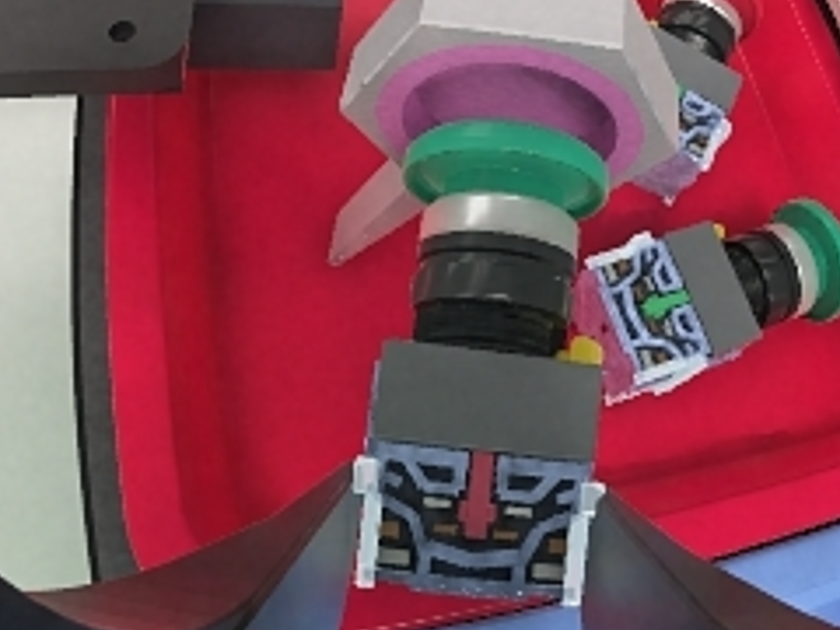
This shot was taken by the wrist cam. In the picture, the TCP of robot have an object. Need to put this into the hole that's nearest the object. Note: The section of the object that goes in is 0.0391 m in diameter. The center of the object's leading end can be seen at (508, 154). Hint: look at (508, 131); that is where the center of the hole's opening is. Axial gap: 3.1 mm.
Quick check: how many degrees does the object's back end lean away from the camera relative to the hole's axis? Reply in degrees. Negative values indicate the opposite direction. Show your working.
If it were straight, the object would be seen about 58° from end-on
It's seen about 66° from end-on
Its back end leans 66 - 58 = 8° farther from the camera, so its leading end points closer to the camera
Final answer: 8
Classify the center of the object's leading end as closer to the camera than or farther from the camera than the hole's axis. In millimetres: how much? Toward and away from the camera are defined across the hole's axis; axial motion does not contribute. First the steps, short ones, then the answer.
Leading end at (508, 154), hole at (508, 131)
Gap along the axis ≈ 3.1 mm
Pushed straight in, it lands at (510, 140)
Its miss has a component of 9.4 px farther from the camera
Scale that way ≈ 2.86 px/mm
Offset = 9.4 / 2.86 = 3.3 mm
Final answer: Farther, 3.3 mm
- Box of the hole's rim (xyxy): [401, 62, 617, 186]
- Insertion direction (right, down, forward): [0.11, -0.92, 0.39]
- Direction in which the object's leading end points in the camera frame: [0.10, -0.96, 0.25]
